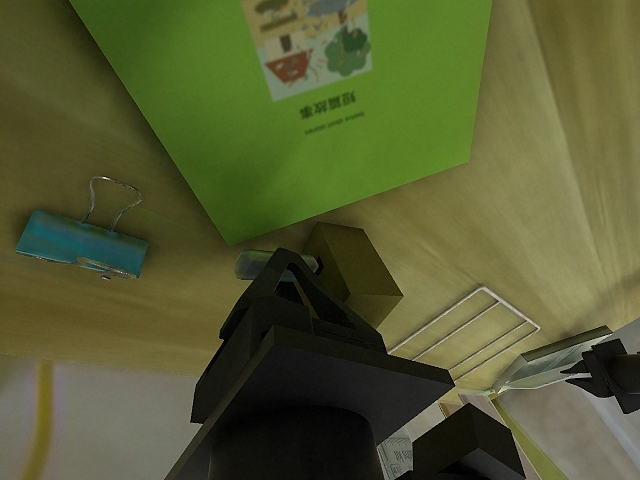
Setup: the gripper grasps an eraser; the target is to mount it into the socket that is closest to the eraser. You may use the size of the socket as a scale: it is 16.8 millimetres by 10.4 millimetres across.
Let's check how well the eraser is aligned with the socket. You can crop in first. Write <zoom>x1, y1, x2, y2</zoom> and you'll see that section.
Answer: <zoom>200, 200, 340, 340</zoom>
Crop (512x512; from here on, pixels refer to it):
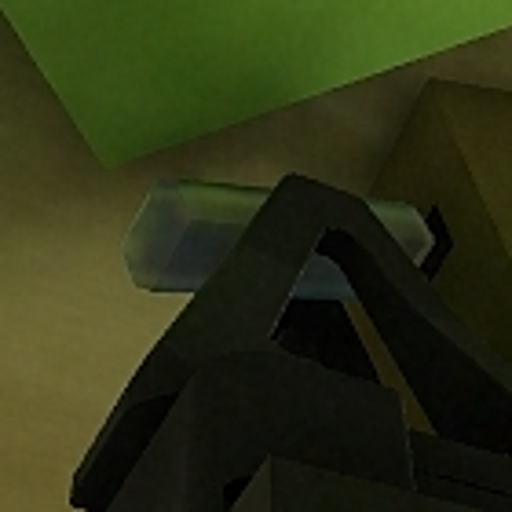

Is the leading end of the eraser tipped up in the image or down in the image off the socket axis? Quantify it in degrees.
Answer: 0°

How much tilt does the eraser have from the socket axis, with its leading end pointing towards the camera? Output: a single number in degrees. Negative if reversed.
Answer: -10

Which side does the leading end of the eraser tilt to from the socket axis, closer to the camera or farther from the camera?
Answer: Farther

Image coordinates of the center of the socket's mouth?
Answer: (425, 255)

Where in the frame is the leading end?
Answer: (407, 253)

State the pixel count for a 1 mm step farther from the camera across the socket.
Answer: 2.8

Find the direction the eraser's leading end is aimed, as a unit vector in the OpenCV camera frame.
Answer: [0.76, 0.12, 0.64]

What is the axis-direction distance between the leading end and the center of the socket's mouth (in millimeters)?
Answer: 2.8 mm
